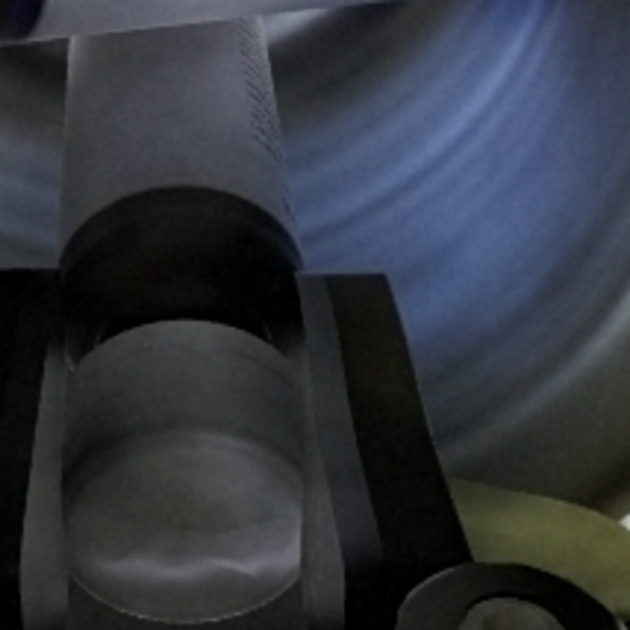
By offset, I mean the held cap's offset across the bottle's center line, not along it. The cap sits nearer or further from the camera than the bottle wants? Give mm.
Nearer, 1.5 mm.

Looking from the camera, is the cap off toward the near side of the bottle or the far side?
Near side

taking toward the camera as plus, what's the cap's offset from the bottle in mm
+1.5 mm

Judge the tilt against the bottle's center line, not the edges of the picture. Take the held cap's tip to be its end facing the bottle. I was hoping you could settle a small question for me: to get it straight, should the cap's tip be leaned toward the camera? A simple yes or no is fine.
Yes

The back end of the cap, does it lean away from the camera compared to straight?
No
